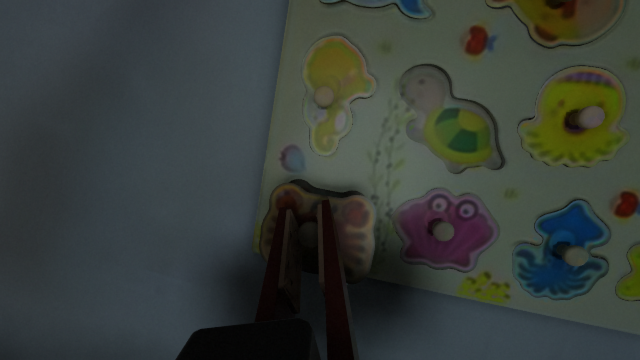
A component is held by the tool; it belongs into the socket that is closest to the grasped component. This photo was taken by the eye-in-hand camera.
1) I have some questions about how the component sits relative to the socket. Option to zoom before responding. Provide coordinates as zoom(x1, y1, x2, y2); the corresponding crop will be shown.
zoom(230, 120, 430, 320)
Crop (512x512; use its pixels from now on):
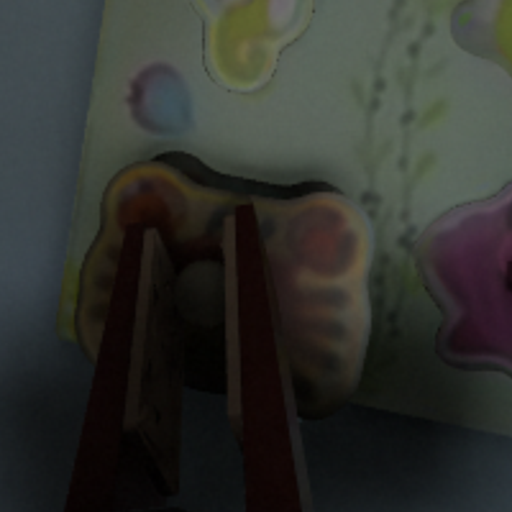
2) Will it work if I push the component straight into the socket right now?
Not yet. Swing the component's rear end 7 degrees right and 13 degrees away from the camera, pivoting on its leading end. Roll it 3 degrees clockwise, as seen from its rear end. Move the component 3.0 mm away from the camera. Then guide it straight in.
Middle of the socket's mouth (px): (235,249)
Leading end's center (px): (225,282)
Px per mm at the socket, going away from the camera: 3.7
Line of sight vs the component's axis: 9 degrees
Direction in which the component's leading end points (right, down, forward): [0.14, 0.12, 0.98]
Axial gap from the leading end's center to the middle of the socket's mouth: 34.9 mm
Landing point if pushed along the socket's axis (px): (239,238)
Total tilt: 14 degrees
